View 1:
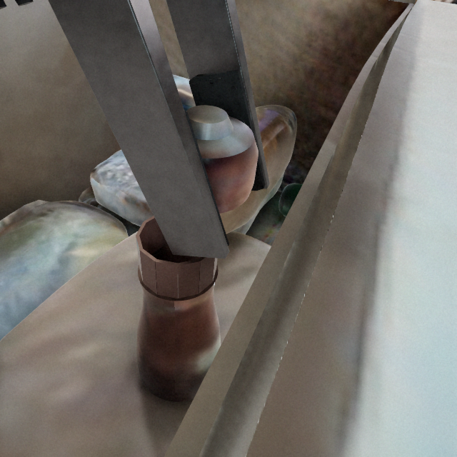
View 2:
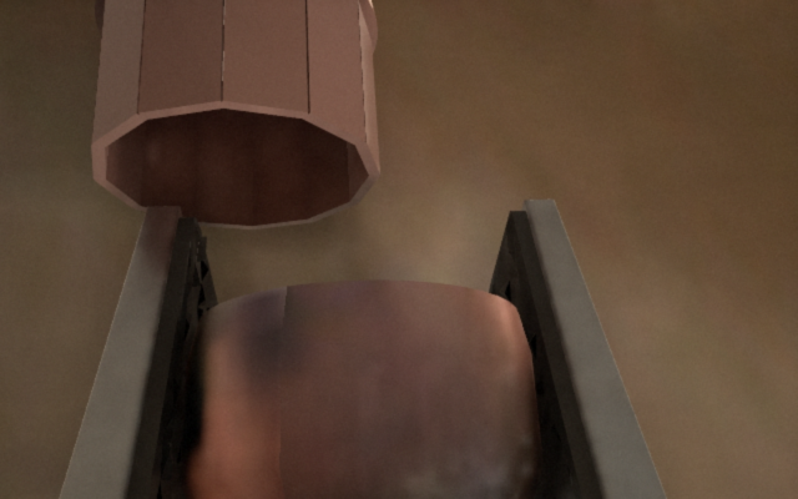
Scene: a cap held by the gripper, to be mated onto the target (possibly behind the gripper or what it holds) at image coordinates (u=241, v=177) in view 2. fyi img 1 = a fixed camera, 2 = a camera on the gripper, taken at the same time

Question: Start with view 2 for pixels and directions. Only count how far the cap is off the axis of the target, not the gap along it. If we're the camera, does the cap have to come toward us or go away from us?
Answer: toward us

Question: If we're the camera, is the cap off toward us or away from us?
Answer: away from us

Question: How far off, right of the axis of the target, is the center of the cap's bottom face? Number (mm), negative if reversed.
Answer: 14.2

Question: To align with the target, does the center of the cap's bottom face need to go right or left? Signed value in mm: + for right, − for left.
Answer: -14.2

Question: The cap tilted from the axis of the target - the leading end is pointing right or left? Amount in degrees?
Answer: Right, 1°

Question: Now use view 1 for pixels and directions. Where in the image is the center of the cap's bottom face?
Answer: (204,184)

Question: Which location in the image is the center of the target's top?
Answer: (178,235)

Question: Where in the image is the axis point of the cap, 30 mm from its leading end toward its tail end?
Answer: (206,115)

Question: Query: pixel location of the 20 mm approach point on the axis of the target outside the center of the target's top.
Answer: (178,196)

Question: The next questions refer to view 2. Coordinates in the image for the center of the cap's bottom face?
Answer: (360,327)

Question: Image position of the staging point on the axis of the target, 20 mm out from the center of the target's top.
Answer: (239,335)

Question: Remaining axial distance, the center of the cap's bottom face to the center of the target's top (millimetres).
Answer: 18.7 mm

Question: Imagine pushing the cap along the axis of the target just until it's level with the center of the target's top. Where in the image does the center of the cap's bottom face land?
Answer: (353,188)

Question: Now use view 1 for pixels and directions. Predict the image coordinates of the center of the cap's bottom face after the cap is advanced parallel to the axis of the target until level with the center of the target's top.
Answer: (202,219)
